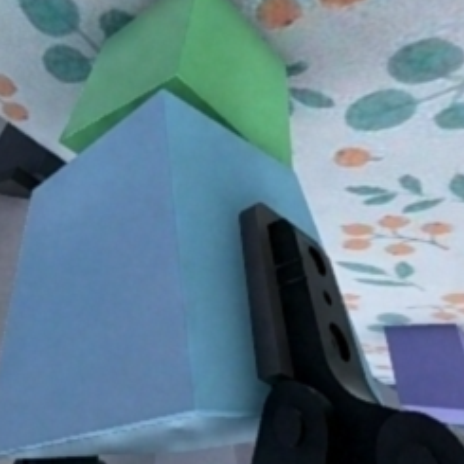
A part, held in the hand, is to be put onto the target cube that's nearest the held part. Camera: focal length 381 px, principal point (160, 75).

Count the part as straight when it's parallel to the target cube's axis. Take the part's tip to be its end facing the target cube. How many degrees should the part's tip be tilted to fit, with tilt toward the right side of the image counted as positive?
14°
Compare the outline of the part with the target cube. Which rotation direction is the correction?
Clockwise
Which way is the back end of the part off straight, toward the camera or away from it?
Toward the camera, by 2°.
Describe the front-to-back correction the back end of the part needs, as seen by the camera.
Leaning away from the camera
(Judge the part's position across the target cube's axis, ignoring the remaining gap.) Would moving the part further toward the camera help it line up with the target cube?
No
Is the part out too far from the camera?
No
